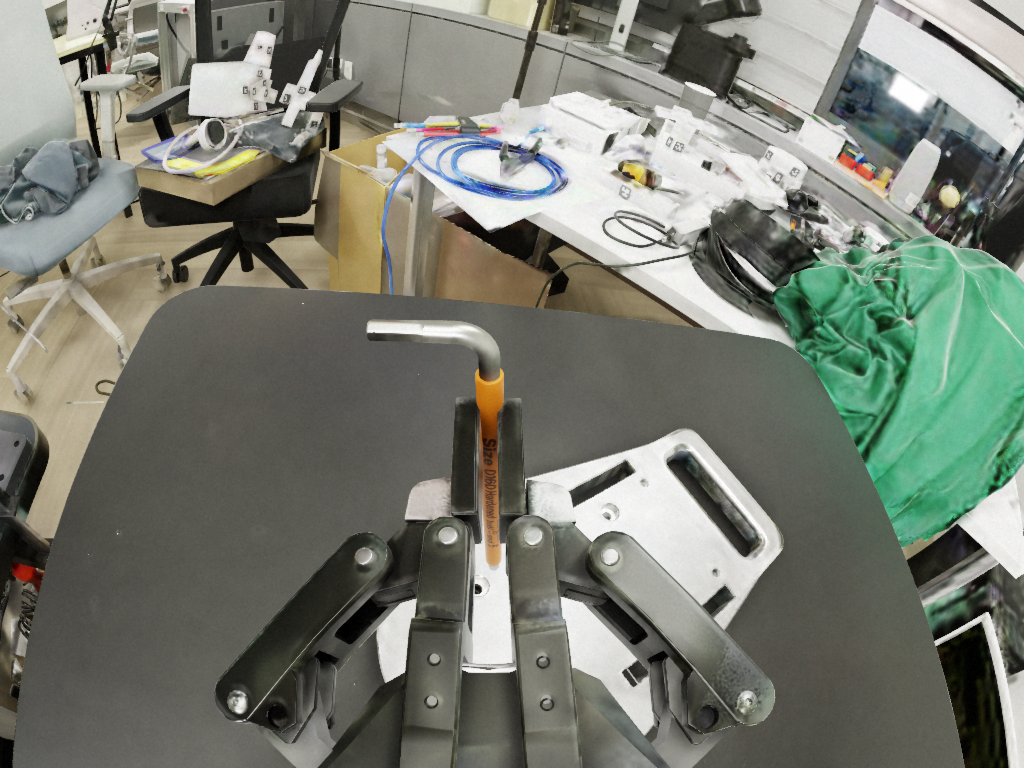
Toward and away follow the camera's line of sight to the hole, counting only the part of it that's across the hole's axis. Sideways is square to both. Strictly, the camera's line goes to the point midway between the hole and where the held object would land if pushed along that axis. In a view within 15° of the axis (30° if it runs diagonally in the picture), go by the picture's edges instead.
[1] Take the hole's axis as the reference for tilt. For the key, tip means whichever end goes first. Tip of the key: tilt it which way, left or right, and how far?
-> 9.6° to the left
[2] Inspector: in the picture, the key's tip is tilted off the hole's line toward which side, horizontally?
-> Right
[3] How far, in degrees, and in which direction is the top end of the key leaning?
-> 9.6° to the left
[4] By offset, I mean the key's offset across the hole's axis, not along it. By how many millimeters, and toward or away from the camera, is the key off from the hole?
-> 1.9 mm away from the camera.
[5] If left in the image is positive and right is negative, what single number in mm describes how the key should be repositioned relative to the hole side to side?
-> +3.2 mm
